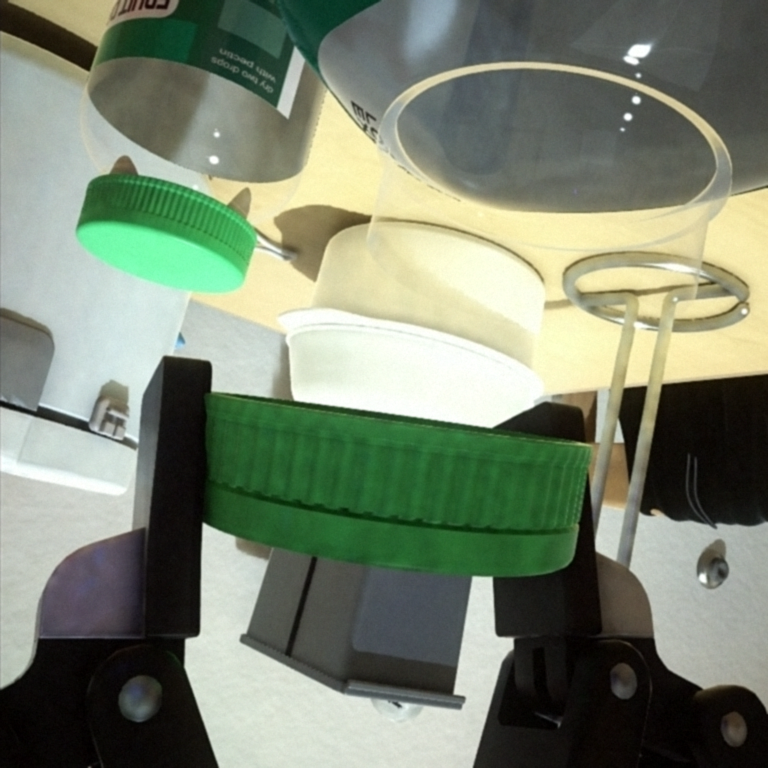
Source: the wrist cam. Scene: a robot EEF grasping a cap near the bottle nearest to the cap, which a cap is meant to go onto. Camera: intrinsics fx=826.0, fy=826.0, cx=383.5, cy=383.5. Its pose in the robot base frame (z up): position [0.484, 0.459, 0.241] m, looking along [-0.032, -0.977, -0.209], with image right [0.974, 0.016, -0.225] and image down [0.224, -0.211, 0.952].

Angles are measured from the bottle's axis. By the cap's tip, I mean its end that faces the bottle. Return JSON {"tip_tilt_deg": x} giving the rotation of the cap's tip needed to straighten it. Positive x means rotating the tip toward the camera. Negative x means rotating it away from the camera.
{"tip_tilt_deg": -11}
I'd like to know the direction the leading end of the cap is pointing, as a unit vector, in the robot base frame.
[-0.09, 0.19, -0.98]
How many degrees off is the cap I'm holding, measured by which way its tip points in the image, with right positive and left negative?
-5°
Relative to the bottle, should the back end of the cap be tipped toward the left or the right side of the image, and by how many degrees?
Toward the left side, 5 degrees
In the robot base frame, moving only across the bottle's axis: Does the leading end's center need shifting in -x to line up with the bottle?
no
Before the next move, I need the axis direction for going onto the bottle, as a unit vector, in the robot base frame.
[0.00, 0.00, -1.00]
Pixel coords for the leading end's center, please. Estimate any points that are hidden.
x=395, y=417
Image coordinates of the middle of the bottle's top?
x=544, y=181
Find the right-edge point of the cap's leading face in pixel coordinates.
x=590, y=444
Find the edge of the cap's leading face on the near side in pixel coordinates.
x=383, y=420
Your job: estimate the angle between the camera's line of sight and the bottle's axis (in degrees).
62 degrees
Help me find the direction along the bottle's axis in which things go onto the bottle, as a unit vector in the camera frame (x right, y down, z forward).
[0.23, -0.95, 0.21]
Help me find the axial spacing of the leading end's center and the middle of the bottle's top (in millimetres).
43.2 mm
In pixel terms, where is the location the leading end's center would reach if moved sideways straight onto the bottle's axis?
x=491, y=438
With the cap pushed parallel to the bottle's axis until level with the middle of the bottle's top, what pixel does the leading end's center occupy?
x=453, y=163
